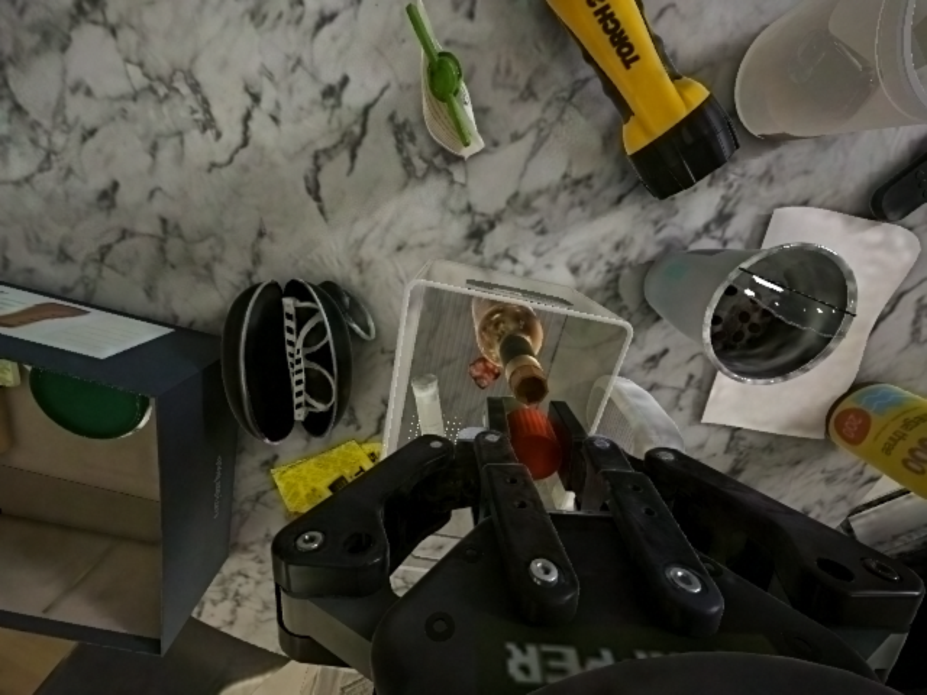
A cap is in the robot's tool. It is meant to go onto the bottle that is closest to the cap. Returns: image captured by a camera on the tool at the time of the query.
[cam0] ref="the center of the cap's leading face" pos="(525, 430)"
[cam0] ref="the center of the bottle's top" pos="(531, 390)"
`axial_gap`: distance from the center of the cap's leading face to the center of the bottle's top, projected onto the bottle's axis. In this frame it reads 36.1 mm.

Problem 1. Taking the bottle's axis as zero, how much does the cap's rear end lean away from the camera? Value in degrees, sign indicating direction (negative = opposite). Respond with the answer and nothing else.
1

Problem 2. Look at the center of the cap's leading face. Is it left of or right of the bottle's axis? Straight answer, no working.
Left

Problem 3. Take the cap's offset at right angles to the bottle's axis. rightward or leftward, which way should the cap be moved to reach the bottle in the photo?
rightward

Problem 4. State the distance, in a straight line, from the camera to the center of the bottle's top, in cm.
20.0 cm

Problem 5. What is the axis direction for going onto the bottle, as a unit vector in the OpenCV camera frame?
[-0.01, -0.36, 0.93]

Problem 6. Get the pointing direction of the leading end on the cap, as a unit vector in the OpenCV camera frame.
[0.00, -0.37, 0.93]

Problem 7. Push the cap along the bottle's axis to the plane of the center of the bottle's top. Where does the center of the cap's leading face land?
(513, 391)

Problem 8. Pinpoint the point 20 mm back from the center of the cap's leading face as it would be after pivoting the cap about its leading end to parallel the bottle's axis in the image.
(533, 459)
